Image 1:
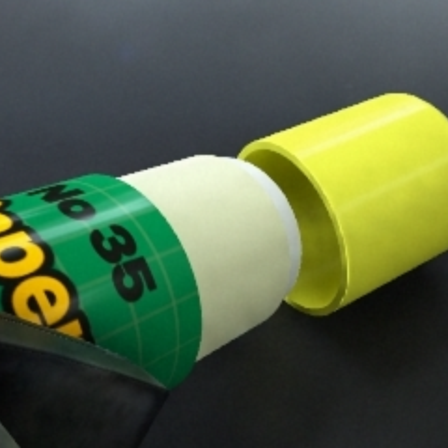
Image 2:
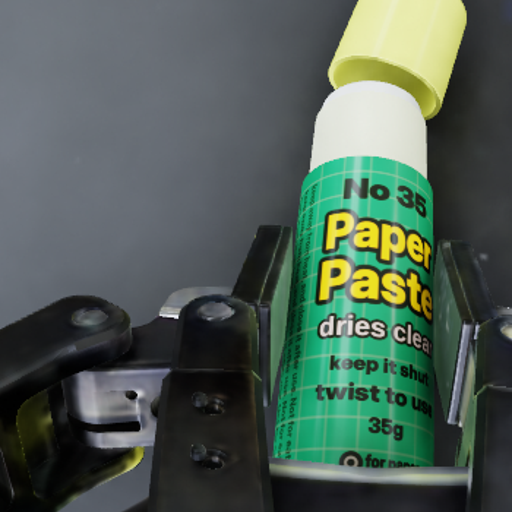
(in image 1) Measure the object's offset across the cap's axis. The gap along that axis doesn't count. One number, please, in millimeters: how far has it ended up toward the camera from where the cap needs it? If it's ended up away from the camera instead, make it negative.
+1.4 mm
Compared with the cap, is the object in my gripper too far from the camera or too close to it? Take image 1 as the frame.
It's too close to the camera.
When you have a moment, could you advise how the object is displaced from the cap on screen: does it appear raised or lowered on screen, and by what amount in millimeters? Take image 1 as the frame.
Raised, 2.4 mm
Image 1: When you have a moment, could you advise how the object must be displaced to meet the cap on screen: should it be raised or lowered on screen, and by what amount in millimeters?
Lowered, 2.4 mm
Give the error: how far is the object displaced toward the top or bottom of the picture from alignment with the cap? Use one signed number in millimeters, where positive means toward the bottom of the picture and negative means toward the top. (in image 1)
-2.4 mm
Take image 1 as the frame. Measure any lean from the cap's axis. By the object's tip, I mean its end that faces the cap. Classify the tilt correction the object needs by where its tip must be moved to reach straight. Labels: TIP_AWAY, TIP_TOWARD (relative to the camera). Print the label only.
TIP_TOWARD
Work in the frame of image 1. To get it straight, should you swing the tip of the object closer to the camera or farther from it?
closer
